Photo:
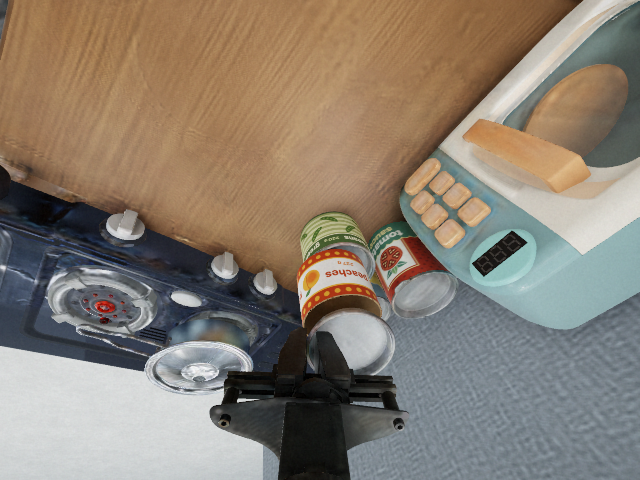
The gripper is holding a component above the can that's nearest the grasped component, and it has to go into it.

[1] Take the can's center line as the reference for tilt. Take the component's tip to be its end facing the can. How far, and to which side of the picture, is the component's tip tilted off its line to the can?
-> 2° to the right
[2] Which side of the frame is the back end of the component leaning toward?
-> Left
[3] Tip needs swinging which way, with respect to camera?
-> Toward the camera.
